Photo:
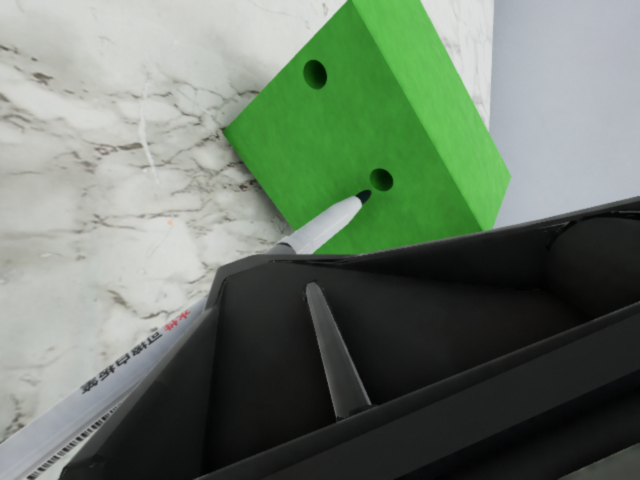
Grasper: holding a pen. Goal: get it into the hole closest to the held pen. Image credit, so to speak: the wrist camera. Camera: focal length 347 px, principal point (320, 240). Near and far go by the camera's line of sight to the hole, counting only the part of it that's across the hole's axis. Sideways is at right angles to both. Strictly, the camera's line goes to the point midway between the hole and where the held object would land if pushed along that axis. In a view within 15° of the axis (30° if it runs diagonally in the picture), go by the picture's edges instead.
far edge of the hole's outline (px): (374, 187)
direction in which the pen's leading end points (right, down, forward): [0.68, -0.54, 0.50]
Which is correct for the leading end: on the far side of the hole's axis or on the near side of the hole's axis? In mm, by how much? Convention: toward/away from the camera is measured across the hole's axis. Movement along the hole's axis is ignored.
4.0 mm to the far side
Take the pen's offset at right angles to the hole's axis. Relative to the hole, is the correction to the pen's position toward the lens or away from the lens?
Toward the lens
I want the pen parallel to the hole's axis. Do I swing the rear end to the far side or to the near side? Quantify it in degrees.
9° to the near side
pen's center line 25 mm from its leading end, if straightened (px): (339, 227)
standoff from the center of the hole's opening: 4.3 mm
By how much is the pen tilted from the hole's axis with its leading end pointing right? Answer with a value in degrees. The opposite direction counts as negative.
9
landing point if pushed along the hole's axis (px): (375, 186)
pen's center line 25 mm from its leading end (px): (326, 224)
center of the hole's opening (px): (381, 180)
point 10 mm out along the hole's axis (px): (370, 192)
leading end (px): (370, 191)
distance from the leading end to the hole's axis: 4.0 mm
